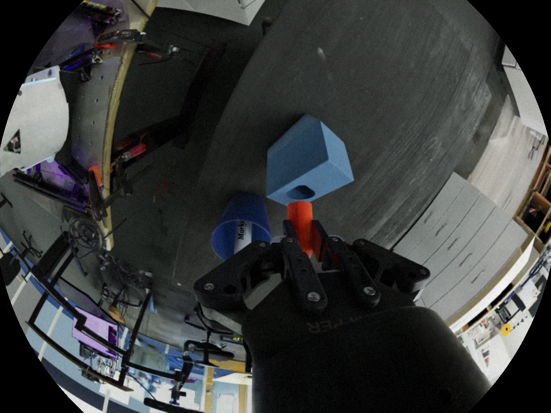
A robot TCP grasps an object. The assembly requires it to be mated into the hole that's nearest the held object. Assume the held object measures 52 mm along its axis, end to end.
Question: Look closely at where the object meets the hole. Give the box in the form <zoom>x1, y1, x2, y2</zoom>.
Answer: <zoom>230, 170, 330, 270</zoom>
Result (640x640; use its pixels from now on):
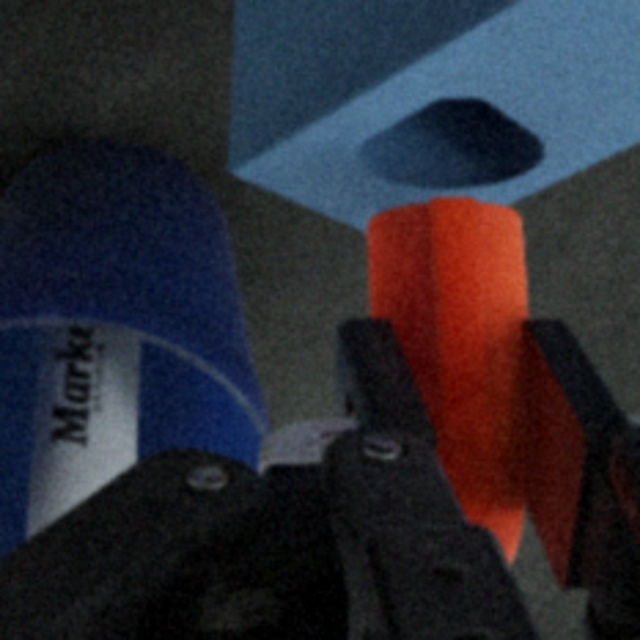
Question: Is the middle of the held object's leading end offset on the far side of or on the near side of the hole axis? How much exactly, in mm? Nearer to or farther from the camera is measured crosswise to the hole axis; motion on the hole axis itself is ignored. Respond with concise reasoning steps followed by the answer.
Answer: Leading end at [444, 219], hole at [451, 151]
Gap along the axis ≈ 9.0 mm
Pushed straight in, it lands at [441, 165]
Its miss has a component of 13.9 px to the far side
Scale that way ≈ 3.49 px/mm
Offset = 13.9 / 3.49 = 4.0 mm
Answer: 4.0 mm to the far side
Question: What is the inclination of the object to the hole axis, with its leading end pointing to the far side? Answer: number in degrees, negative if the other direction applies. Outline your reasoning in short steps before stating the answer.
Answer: Leading end at [444, 219]
30 mm back along its center line: [454, 420]
If it were straight, that would be at [453, 413]
The difference has a component of 8.6 px to the far side
At about 2.39 px/mm, that's 8.6 / 2.39 = 3.6 mm
Its rear end leans asin(3.6 / 30) = 7° that way, so its leading end points to the near side
Answer: -7
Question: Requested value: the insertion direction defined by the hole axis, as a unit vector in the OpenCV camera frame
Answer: [0.01, -0.88, 0.47]
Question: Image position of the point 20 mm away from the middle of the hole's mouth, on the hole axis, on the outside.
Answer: [458, 274]
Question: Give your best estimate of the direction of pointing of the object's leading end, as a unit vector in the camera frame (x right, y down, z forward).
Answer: [-0.01, -0.93, 0.36]
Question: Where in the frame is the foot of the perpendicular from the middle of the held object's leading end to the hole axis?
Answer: [455, 205]
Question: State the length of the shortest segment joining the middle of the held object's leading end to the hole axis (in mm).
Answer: 4.3
